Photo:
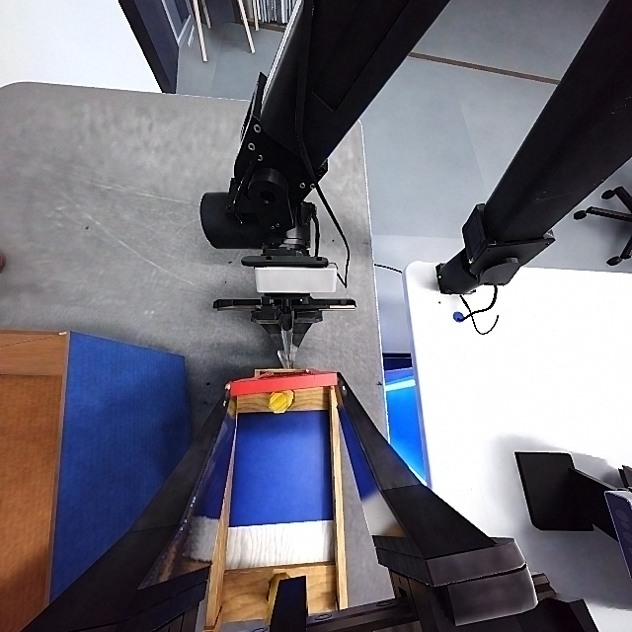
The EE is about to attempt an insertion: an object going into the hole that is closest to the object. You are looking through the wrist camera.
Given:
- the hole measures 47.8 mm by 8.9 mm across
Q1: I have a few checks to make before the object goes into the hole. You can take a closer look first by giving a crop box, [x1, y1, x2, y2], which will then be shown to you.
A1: [230, 290, 360, 420]
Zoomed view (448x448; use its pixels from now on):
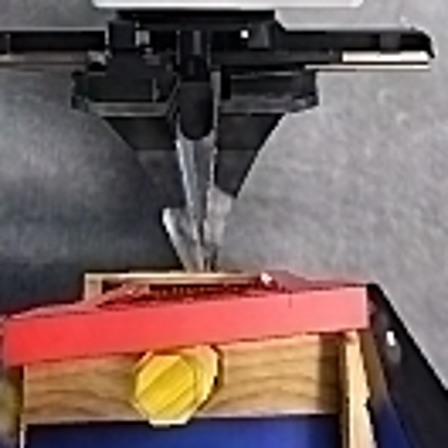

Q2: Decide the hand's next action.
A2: Swing the object's back end 5 degrees toward the top of the picture, pivoting on its leading end. Turn it 4 degrees clockwise, as seen from its back end. Shift the object 6.3 mm left and 1.6 mm toward the bottom of the picture. Then push it straight in.

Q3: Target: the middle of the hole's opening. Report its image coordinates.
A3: (187, 296)

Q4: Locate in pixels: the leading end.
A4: (207, 289)

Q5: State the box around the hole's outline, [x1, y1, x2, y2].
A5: [102, 276, 269, 315]

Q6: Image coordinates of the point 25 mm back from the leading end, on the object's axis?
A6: (204, 294)

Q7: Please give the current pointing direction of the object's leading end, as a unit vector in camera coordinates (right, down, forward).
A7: [-0.09, 0.21, 0.97]

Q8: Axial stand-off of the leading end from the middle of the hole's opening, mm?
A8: Hard to tell from nearly end-on: probably 0 to 12 mm. A look from the side would help.

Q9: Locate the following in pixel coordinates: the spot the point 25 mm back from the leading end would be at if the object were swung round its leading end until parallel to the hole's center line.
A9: (202, 285)

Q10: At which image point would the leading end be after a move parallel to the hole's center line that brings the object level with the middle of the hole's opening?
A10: (208, 290)
